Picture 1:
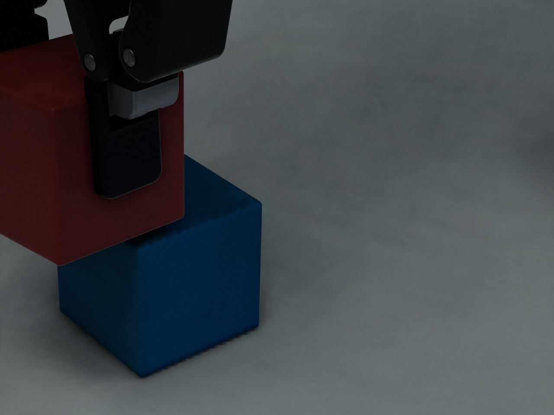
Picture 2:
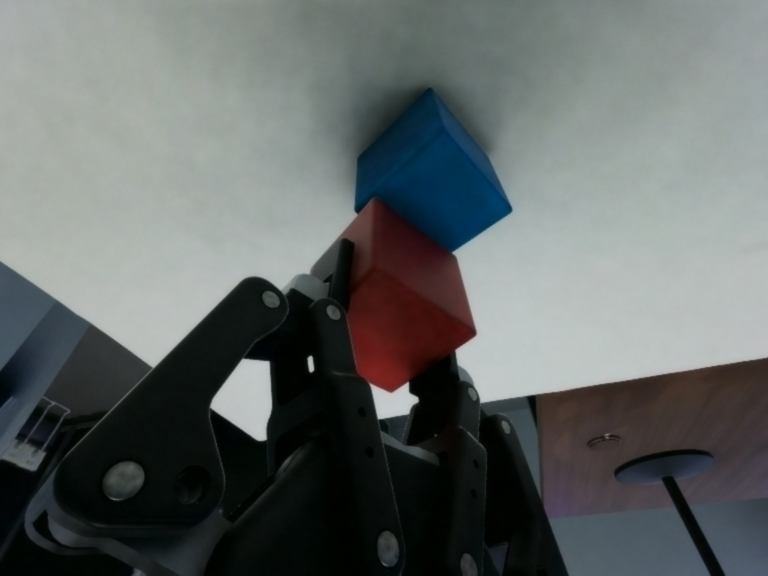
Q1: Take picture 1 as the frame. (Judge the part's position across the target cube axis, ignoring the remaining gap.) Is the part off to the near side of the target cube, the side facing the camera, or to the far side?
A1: near
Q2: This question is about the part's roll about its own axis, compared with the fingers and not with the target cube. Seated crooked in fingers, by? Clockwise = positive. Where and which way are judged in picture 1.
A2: -2°
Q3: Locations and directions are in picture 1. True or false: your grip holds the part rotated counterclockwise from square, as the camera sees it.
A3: True
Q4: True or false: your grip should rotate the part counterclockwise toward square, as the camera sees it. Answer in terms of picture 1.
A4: False
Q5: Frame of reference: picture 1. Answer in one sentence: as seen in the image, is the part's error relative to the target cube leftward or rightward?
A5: Its error is leftward.
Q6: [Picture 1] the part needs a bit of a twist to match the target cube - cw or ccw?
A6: cw
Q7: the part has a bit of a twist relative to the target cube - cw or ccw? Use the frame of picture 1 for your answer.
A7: ccw
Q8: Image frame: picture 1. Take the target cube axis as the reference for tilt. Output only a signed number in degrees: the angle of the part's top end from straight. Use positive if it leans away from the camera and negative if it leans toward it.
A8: 5
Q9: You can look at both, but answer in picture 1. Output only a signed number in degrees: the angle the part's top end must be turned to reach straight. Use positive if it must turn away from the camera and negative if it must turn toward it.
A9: -5
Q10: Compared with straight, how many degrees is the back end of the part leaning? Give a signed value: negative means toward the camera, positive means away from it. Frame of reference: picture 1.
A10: +5°
